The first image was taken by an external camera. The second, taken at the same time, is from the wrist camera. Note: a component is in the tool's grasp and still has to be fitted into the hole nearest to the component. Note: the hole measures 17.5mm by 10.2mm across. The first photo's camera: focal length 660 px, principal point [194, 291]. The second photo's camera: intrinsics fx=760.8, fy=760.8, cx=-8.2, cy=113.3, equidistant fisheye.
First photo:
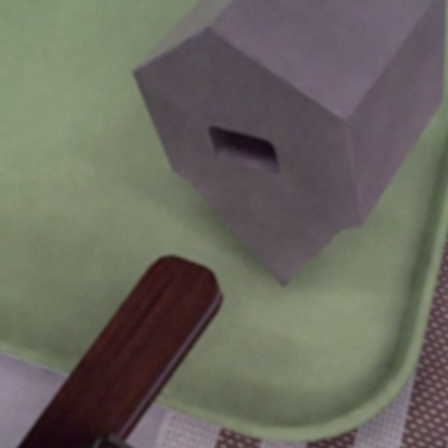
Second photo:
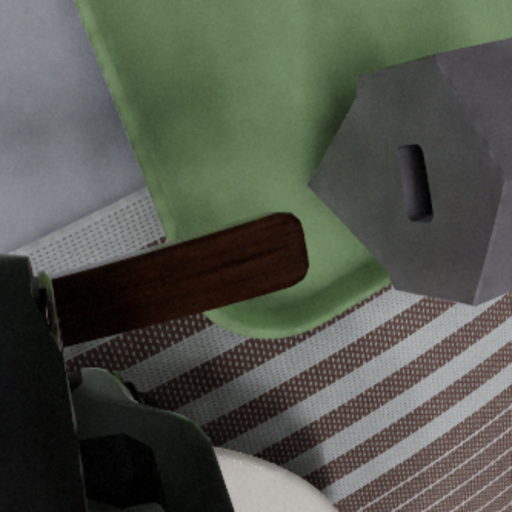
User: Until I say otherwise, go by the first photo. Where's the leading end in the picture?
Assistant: [196, 270]
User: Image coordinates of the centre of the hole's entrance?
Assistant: [243, 150]
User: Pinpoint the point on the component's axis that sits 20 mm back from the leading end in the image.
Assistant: [141, 348]
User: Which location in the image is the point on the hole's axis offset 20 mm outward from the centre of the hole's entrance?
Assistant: [193, 214]
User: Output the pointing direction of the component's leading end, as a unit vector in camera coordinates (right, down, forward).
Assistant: [0.54, -0.76, 0.37]
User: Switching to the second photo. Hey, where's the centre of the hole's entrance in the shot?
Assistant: [415, 183]
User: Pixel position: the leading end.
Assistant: [298, 242]
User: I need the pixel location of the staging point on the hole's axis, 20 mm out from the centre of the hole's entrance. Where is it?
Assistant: [342, 204]
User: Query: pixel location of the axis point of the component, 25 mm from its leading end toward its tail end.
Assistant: [192, 274]
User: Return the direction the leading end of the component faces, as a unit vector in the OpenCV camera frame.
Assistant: [0.97, -0.21, 0.10]
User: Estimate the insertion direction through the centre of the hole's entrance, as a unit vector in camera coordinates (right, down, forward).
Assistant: [0.98, -0.19, 0.10]
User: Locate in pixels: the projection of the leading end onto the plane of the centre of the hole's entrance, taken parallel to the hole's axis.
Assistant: [407, 210]
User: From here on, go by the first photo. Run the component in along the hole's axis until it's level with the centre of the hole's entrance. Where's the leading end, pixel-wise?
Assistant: [270, 171]
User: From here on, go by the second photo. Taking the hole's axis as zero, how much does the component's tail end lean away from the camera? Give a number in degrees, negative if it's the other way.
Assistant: +0.4
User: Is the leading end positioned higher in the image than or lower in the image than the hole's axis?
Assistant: Lower
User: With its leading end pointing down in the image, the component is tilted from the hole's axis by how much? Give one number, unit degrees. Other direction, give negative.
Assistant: -1.2
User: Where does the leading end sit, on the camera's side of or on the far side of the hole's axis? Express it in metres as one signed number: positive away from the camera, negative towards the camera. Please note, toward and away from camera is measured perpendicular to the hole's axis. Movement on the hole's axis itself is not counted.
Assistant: +0.0055
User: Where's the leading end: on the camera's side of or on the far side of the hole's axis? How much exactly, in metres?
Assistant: 0.0055 m to the far side
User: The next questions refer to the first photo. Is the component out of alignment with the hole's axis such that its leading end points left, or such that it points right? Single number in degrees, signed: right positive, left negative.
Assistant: -1.1
